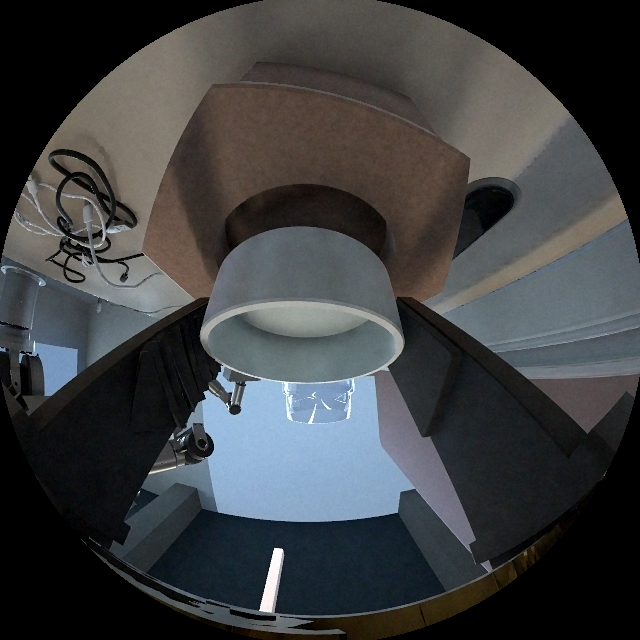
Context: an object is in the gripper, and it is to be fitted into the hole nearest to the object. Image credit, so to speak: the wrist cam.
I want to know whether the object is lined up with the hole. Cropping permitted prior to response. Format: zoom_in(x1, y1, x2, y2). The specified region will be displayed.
zoom_in(120, 110, 490, 480)
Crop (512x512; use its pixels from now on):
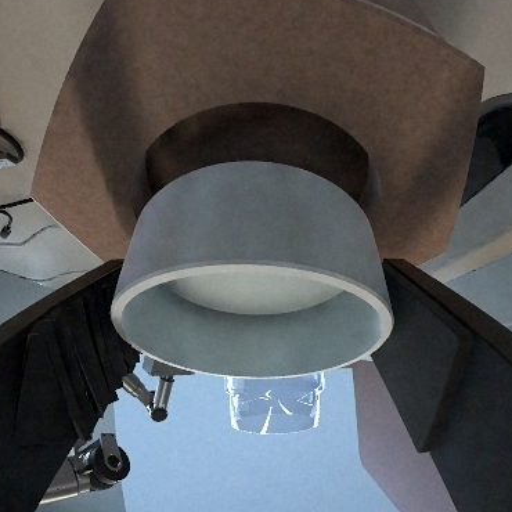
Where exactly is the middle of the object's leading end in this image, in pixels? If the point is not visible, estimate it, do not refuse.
(253, 255)
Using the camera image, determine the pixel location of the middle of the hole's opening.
(255, 217)
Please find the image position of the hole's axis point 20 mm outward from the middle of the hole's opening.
(254, 276)
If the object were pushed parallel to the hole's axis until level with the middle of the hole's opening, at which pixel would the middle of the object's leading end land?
(254, 234)
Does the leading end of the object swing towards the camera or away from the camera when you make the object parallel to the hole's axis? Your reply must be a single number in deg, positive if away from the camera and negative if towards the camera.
-1
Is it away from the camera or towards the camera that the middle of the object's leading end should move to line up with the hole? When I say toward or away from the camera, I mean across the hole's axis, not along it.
Towards
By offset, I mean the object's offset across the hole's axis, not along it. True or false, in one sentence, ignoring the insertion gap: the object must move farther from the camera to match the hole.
False, it must not move farther from the camera.
